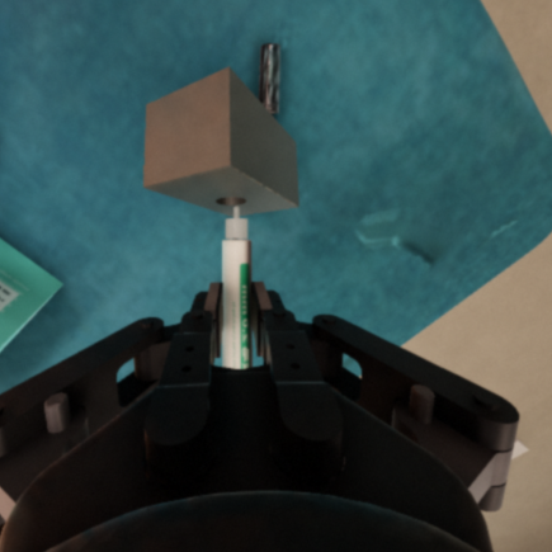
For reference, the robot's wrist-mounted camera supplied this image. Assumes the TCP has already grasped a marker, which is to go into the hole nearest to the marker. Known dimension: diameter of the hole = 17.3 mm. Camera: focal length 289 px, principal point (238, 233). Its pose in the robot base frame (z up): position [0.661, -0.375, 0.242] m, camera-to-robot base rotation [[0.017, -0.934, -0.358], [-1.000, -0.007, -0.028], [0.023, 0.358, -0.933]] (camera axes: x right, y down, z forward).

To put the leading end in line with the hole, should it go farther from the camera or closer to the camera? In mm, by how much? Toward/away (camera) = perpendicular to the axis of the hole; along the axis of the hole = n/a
Can't tell exactly from this view: probably between 4.0 mm closer and 8.0 mm farther. A closer look or another angle would help.

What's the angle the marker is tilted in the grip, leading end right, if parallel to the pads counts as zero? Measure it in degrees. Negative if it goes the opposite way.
0

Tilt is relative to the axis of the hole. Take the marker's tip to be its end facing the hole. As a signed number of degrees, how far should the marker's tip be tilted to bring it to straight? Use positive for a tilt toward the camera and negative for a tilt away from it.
-6°

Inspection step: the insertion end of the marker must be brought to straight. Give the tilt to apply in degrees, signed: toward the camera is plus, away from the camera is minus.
-6°

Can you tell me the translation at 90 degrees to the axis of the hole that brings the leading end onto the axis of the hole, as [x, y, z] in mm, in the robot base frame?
[-1.2, 2.9, -2.0]

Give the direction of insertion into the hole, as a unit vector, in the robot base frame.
[0.87, 0.02, -0.50]

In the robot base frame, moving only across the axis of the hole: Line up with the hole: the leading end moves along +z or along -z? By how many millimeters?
Hard to tell from this view: probably between 9.0 mm -z and 5.0 mm +z. A closer look or another angle would help.

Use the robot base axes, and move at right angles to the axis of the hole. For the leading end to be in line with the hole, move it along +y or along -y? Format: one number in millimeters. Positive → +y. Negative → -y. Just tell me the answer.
2.9

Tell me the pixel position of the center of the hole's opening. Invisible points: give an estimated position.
(231, 201)

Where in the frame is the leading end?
(236, 205)

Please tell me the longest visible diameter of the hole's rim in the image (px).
31 px

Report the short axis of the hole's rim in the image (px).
8 px

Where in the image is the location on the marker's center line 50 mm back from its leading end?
(237, 297)

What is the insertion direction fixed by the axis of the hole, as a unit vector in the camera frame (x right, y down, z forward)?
[-0.02, -0.99, 0.16]

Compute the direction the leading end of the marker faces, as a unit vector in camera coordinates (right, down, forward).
[-0.01, -1.00, 0.06]

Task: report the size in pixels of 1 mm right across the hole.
1.8

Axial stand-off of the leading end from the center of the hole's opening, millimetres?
3.2 mm

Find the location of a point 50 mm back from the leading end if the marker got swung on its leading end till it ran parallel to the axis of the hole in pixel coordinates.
(237, 298)

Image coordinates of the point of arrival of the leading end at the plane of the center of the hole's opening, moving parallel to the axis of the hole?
(236, 200)
